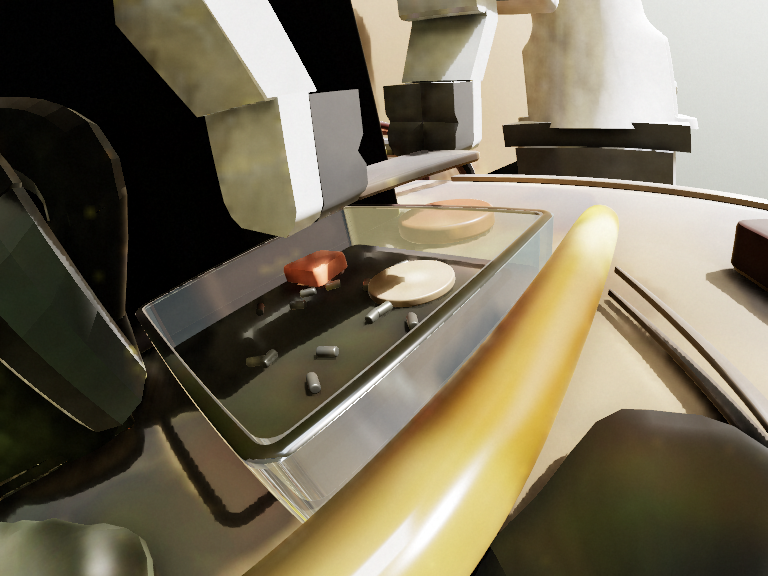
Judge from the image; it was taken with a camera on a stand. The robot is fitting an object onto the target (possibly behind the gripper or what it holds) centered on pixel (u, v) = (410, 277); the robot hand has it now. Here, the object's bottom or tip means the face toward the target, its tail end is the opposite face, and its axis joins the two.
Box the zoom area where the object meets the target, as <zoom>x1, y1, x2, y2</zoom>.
<zoom>210, 140, 530, 460</zoom>
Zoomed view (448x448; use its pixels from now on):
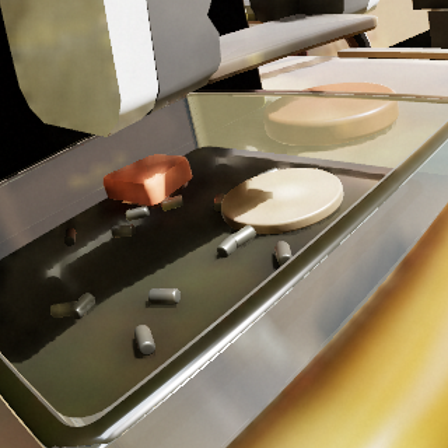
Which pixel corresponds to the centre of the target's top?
(280, 192)
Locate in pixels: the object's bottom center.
(266, 49)
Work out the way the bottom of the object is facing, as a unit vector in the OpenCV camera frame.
[0.17, 0.87, 0.47]
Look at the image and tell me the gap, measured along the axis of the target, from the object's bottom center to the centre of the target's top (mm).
24.1
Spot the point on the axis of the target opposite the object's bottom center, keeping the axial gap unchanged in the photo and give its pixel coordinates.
(250, 45)
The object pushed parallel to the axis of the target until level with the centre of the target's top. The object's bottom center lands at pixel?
(297, 208)
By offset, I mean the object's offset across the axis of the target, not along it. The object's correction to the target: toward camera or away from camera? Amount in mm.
Away from camera, 6.5 mm.
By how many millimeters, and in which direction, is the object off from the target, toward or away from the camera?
6.5 mm toward the camera
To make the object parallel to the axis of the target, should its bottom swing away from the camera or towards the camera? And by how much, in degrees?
2 degrees towards
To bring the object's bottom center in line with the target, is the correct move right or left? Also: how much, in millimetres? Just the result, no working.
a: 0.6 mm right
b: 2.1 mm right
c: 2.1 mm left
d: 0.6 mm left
c
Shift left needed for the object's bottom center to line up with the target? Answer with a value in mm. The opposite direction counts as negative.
2.1
